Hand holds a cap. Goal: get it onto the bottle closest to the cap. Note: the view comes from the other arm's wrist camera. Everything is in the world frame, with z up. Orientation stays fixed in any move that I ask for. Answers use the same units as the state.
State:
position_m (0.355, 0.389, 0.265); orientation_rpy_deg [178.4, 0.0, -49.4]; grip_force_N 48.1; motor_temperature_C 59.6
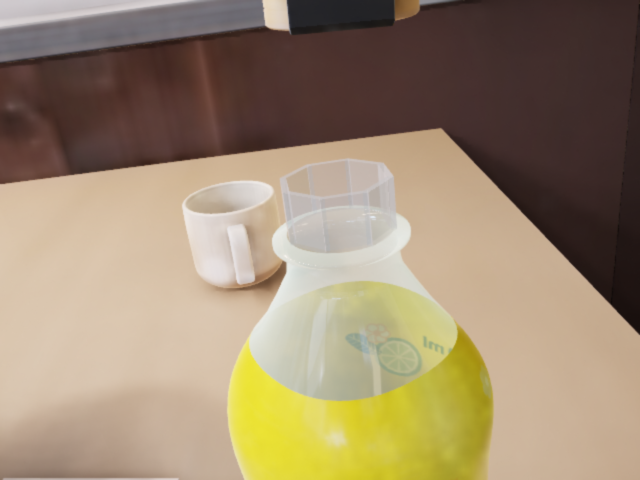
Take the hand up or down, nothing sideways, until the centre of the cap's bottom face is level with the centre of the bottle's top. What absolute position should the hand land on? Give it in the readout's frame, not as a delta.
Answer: (0.355, 0.389, 0.232)

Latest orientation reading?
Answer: [178.4, 0.0, -49.4]

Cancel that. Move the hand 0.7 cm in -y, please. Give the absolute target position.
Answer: (0.355, 0.382, 0.265)
